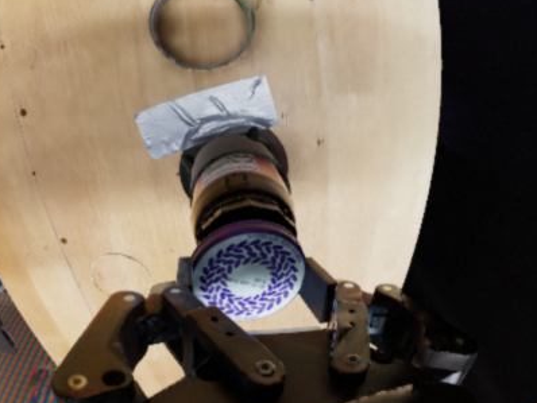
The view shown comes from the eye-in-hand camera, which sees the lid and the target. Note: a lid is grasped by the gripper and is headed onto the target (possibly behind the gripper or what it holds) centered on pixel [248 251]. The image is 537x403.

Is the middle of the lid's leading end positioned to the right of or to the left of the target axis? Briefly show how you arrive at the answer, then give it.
Leading end at (246, 271), target at (248, 251)
Gap along the axis ≈ 10.8 mm
Pushed straight on, it lands at (245, 259)
Its miss has a component of 4.3 px left
Scale that way ≈ 1.71 px/mm
Offset = 4.3 / 1.71 = 2.5 mm
Answer: left
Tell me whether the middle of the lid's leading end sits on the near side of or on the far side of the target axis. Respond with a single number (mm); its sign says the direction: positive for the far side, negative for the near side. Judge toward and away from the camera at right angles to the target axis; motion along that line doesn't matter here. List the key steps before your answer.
Leading end at (246, 271), target at (248, 251)
Gap along the axis ≈ 10.8 mm
Pushed straight on, it lands at (245, 259)
Its miss has a component of 8.1 px to the far side
Scale that way ≈ 1.37 px/mm
Offset = 8.1 / 1.37 = 5.9 mm
Answer: 5.9
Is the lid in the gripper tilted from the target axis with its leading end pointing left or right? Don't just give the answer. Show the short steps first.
Leading end at (246, 271)
10 mm back along its center line: (249, 283)
If it were straight, that would be at (248, 283)
The difference has a component of 1.4 px right
At about 1.87 px/mm, that's 1.4 / 1.87 = 0.7 mm
Its tail end leans asin(0.7 / 10) = 4° that way, so its leading end points left
Answer: left
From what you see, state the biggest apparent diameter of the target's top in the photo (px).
102
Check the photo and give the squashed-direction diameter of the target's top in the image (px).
82
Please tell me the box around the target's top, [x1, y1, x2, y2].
[197, 204, 298, 289]
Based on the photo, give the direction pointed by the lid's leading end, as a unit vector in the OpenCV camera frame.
[-0.02, -0.49, 0.87]
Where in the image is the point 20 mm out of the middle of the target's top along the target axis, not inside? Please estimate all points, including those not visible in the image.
(251, 273)
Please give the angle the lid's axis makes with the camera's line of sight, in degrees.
40
